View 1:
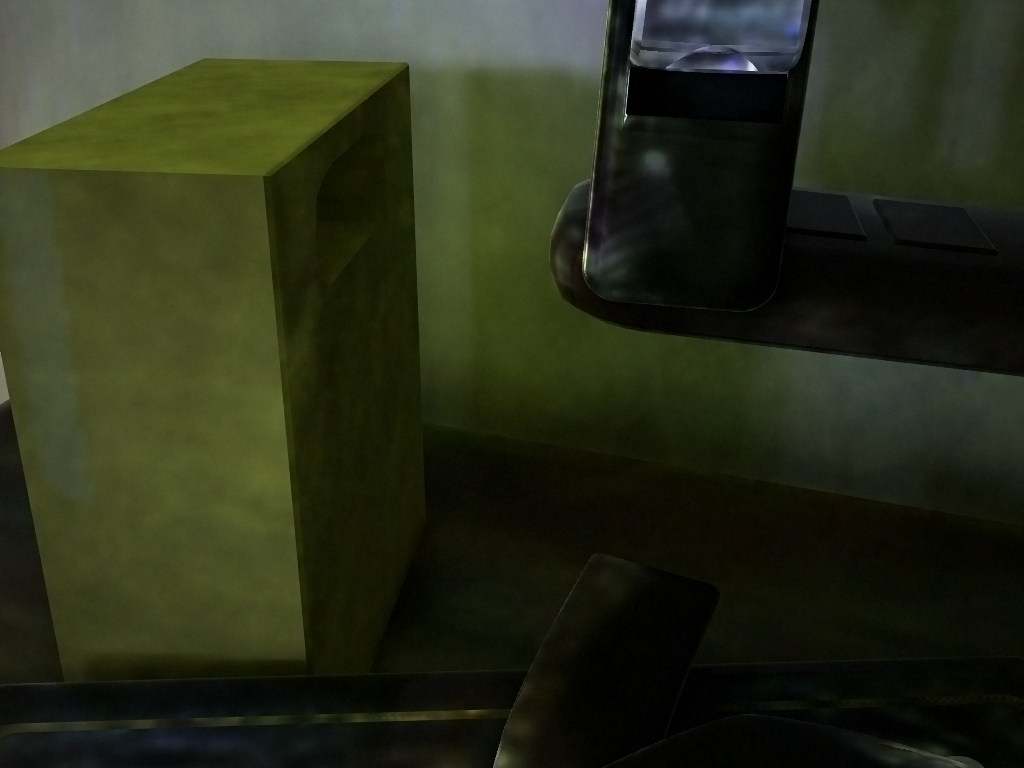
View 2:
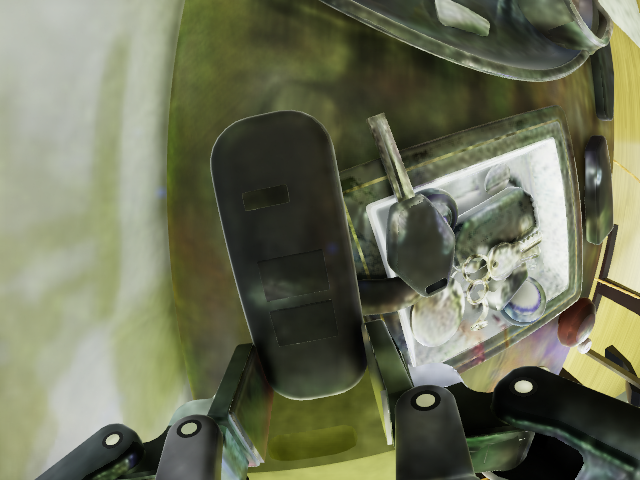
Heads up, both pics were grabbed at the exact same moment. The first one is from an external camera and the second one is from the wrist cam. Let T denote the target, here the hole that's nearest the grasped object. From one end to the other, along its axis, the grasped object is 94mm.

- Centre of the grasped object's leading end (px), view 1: [553, 234]
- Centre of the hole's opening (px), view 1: [353, 200]
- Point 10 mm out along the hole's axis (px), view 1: [423, 202]
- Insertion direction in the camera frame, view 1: [-0.99, -0.05, 0.12]
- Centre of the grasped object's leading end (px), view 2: [322, 391]
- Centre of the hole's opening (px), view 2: [312, 443]
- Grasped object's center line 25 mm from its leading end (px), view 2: [308, 333]
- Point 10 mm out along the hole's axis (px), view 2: [307, 429]
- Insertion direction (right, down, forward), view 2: [0.18, 0.95, 0.25]
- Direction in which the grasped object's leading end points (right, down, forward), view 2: [0.19, 0.97, 0.18]
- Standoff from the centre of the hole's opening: 29.1 mm
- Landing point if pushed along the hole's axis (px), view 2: [334, 438]
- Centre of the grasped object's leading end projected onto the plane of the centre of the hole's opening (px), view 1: [336, 226]

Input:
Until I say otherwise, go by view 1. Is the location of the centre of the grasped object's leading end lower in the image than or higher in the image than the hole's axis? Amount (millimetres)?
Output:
3.6 mm lower

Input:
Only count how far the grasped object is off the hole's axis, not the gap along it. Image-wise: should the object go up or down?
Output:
Up

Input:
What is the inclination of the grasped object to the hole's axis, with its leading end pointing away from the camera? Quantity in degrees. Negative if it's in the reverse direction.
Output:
-1

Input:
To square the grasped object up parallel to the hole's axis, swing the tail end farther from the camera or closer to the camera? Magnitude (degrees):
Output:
1° closer

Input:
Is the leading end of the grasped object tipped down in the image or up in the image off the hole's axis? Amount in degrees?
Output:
4° up

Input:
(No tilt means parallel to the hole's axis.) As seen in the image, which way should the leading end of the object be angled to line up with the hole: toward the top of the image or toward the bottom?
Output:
bottom

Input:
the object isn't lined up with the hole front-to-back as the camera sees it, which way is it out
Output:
forward, toward the camera

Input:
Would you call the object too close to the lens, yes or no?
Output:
Yes
